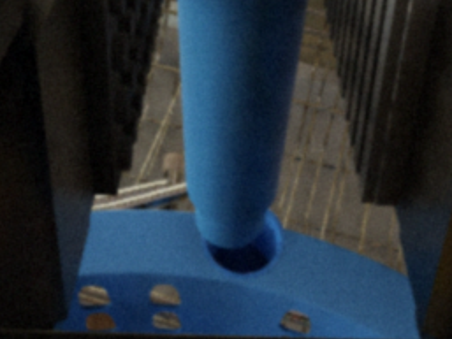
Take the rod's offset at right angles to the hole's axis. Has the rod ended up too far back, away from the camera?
No
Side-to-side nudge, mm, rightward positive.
3.9 mm
